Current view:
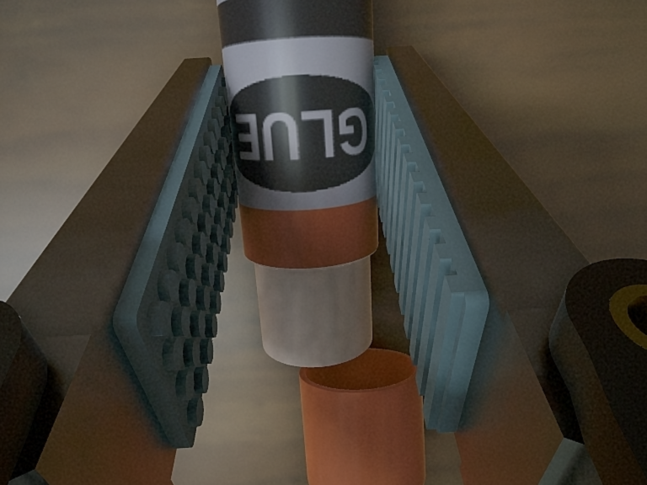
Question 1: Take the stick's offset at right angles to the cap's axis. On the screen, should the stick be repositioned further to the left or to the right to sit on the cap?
It should be repositioned further to the right.
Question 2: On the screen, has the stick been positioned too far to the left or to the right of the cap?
It has been positioned too far to the left.
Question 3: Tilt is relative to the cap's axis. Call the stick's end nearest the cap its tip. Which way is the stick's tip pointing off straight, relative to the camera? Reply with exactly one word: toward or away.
away
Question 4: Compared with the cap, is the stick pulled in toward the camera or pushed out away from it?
Pulled in
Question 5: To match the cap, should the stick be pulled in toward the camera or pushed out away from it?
Pushed out
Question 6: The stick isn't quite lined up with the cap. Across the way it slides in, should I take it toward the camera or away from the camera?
away
